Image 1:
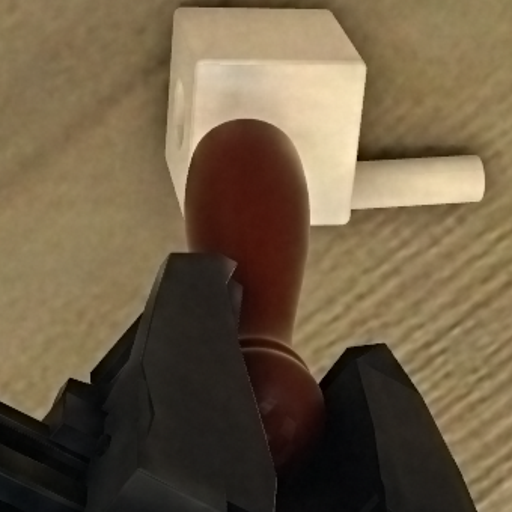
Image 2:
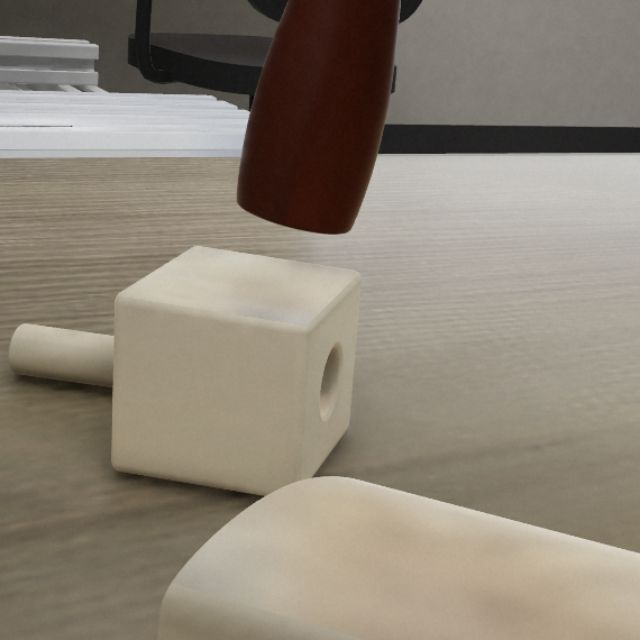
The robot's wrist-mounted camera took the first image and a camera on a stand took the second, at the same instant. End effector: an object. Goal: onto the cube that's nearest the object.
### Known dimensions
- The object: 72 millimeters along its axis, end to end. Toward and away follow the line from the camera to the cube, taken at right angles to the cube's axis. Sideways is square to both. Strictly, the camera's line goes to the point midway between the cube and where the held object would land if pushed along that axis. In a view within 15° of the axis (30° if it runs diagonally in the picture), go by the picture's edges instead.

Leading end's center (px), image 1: (245, 163)
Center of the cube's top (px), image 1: (276, 149)
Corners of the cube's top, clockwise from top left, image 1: (196, 65), (369, 66), (350, 227), (185, 230)
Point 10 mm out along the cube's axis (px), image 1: (288, 175)
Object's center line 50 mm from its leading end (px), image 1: (251, 353)
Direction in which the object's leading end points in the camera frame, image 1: [-0.03, -0.48, 0.87]
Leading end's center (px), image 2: (293, 217)
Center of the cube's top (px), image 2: (246, 279)
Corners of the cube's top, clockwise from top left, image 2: (112, 289), (193, 243), (363, 269), (309, 320)
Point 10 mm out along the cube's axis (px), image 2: (250, 215)
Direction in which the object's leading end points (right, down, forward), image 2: [-0.28, 0.93, 0.22]
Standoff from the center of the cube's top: 11 mm
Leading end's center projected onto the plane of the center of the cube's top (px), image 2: (288, 291)
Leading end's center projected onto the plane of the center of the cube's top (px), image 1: (233, 134)
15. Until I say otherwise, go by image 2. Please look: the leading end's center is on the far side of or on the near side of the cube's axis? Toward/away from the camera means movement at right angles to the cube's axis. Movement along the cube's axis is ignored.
Near side
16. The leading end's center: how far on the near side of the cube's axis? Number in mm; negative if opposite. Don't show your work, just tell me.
5
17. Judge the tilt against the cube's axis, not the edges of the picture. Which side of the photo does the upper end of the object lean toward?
The right.
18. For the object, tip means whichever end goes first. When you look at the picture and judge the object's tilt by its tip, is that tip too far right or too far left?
The tip is too far left.
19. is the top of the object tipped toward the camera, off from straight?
no
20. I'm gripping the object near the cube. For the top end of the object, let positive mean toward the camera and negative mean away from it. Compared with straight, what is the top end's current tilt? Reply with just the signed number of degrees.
-1.8
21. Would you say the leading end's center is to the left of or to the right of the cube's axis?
Right
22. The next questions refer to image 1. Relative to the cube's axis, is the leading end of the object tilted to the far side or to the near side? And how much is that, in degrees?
Near side, 0.5°
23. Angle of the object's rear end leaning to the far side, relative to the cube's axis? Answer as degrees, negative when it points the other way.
0.5
